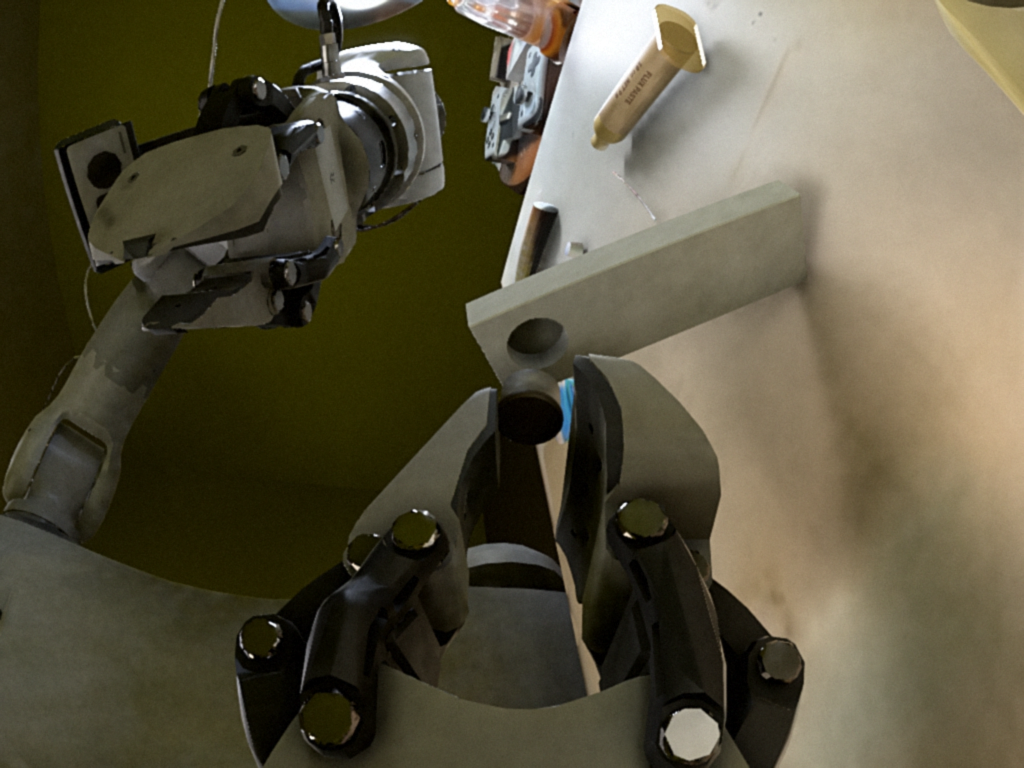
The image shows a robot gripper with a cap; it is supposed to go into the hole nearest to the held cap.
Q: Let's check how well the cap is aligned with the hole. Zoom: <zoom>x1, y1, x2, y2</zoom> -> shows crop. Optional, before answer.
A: <zoom>430, 280, 620, 470</zoom>
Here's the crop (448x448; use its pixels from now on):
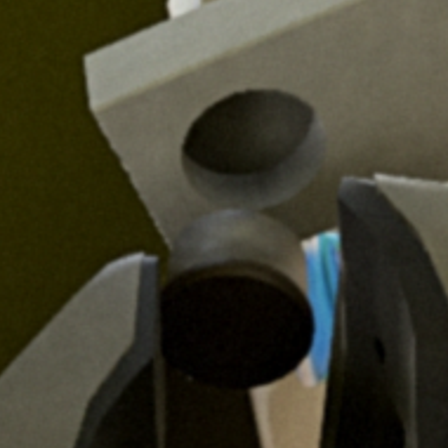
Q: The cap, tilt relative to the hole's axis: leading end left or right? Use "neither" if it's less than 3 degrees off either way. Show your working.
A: Leading end at [237, 265]
10 mm back along its center line: [233, 327]
If it were straight, that would be at [254, 329]
The difference has a component of 19.5 px left
At about 9.95 px/mm, that's 19.5 / 9.95 = 2.0 mm
Its rear end leans asin(2.0 / 10) = 12° that way, so its leading end points right
Answer: right
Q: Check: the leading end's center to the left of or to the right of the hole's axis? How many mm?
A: left, 5.0 mm
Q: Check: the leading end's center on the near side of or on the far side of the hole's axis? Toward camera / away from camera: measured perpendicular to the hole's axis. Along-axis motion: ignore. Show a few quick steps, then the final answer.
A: Leading end at [237, 265], hole at [254, 151]
Gap along the axis ≈ 8.4 mm
Pushed straight in, it lands at [225, 217]
Its miss has a component of 55.9 px to the far side
Scale that way ≈ 7.2 px/mm
Offset = 55.9 / 7.2 = 7.8 mm
Answer: far side
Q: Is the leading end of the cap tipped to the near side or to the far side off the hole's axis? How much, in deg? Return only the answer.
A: far side, 4 degrees
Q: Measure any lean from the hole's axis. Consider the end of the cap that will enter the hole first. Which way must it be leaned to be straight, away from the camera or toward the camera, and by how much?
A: Toward the camera, 4°
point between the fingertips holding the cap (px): [239, 284]
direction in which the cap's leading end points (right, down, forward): [0.07, -0.61, 0.79]
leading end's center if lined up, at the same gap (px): [268, 198]
